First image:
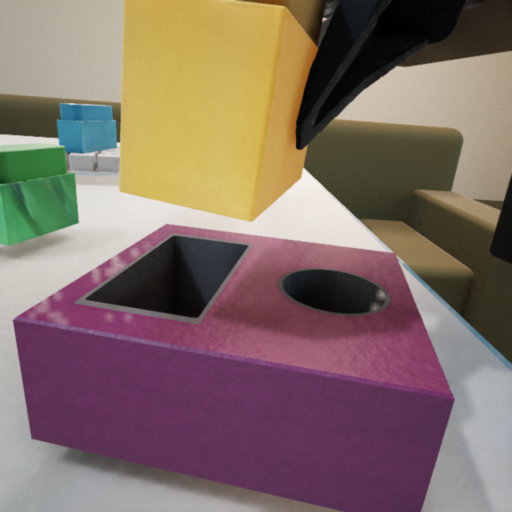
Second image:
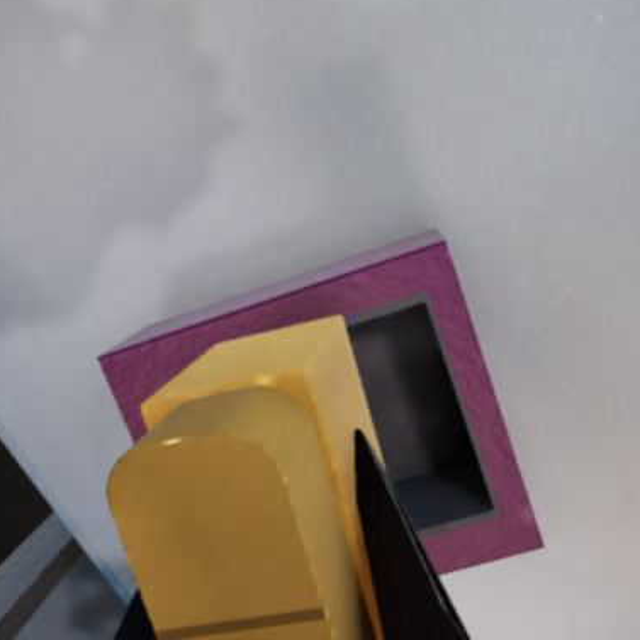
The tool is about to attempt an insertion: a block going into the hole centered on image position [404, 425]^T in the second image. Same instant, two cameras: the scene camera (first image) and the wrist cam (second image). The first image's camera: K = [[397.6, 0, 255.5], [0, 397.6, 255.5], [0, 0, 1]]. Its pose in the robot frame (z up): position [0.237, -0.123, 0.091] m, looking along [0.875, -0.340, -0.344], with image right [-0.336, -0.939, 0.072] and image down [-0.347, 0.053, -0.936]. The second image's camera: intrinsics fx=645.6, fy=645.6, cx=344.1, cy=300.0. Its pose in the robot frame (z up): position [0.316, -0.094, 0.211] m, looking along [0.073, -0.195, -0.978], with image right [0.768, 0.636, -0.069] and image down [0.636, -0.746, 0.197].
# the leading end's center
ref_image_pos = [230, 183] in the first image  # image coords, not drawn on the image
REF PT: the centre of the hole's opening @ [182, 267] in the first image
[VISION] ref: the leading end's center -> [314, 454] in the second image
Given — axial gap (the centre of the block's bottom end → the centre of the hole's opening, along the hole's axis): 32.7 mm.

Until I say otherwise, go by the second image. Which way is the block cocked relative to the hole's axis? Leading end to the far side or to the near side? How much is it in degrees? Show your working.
If it were straight, the block would be seen about 26° from end-on
It's seen about 28° from end-on
Its rear end leans 28 - 26 = 2° to the far side, so its leading end points to the near side
=> 2° to the near side
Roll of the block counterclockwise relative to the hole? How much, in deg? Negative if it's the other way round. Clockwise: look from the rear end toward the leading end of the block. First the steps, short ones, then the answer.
Across its leading end, its midline runs from [253, 466] to [378, 442]
Matched to the hole, that would run from [254, 470] to [376, 438]
So it's rolled about 4° clockwise
=> -4
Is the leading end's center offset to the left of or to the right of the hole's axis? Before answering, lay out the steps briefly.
Leading end at [314, 454], hole at [404, 425]
Gap along the axis ≈ 32.7 mm
Pushed straight in, it lands at [327, 404]
Its miss has a component of 78.3 px left
Scale that way ≈ 3.55 px/mm
Offset = 78.3 / 3.55 = 22.1 mm
=> left
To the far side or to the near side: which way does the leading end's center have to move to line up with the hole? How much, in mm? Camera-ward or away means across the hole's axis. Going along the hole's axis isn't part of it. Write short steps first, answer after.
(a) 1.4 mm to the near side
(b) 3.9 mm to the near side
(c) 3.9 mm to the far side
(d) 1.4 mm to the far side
The second image: leading end at [314, 454], hole at [404, 425]
The first image: leading end at [230, 183], hole at [182, 267]
Let g be the gap along the axis, d the offset away from the second image's camera, and s the offset to the right in the second image
s ≈ -22.1 mm
In the second image it looks 5.8 mm out along the axis: 0.38 g + 0.91 d + 0.14 s = 5.8
In the first image it looks 23.4 mm out along the axis: 0.93 g + 0.27 d + 0.27 s = 23.4
Solving: g = 32.7 mm, d = -3.9 mm
=> c
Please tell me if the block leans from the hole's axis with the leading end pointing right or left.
right
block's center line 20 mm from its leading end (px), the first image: [240, 108]
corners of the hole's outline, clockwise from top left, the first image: [83, 299], [173, 235], [249, 245], [197, 318]
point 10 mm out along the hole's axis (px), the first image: [183, 239]
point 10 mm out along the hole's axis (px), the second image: [405, 440]
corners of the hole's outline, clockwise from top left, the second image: [311, 338], [425, 301], [494, 509], [385, 540]
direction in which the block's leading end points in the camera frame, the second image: [0.15, -0.21, 0.97]
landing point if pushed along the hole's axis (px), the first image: [225, 289]
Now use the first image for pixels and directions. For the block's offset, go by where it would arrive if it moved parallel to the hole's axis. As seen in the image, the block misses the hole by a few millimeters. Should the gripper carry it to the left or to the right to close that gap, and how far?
To the left, 13.8 mm
